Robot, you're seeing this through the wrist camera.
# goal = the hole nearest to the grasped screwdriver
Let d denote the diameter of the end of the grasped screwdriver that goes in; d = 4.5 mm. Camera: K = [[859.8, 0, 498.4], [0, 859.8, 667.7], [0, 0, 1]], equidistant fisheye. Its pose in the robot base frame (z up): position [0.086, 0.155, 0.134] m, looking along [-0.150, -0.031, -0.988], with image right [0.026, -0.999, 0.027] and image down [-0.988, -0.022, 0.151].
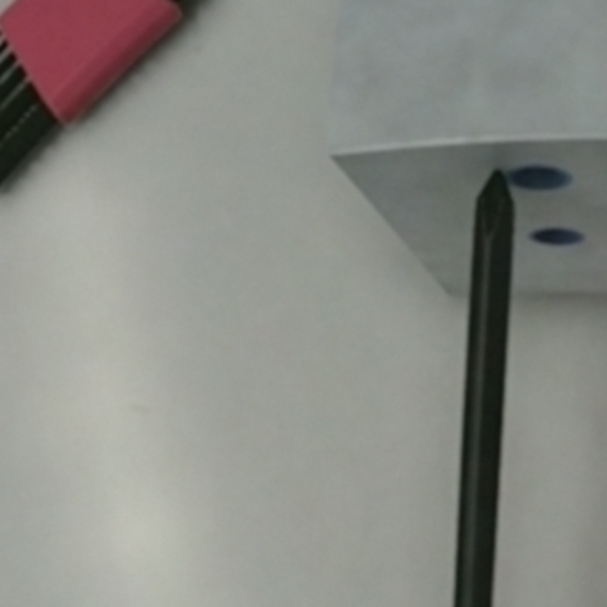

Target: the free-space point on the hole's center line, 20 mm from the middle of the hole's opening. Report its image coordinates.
(534, 353)
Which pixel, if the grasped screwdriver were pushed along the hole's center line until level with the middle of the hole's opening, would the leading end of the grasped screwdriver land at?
(497, 168)
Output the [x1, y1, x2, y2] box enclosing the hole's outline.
[510, 167, 565, 188]
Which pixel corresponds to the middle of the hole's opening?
(538, 178)
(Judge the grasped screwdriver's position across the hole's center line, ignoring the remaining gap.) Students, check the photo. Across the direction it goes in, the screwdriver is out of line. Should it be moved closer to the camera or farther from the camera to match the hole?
Farther
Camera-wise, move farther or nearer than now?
Farther
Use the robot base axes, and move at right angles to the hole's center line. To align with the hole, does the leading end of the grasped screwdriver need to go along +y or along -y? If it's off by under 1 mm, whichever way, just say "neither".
-y
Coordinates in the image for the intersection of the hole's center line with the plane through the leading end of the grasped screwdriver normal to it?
(538, 179)
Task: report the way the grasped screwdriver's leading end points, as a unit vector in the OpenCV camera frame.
[0.06, -0.96, -0.29]
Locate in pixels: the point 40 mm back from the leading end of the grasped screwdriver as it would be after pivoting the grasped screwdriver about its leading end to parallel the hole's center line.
(487, 545)
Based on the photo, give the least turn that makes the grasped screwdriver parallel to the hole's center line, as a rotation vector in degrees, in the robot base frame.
[0, 8, 2]
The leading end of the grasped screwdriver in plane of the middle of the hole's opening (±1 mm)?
yes
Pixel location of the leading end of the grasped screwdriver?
(497, 169)
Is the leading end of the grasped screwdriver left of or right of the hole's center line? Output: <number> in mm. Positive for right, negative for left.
-4.3
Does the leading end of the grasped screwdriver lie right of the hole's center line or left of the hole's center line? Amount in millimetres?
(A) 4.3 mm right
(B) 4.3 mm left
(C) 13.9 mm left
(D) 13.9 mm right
B
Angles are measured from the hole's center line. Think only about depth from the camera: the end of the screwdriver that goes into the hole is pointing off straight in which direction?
Toward the camera
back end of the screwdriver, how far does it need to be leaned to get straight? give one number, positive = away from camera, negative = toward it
-8°
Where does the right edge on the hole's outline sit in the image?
(566, 179)
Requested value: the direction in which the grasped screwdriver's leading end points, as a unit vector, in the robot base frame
[0.99, -0.03, 0.14]
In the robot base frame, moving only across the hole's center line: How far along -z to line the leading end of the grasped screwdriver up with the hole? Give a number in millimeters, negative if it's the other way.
2.2
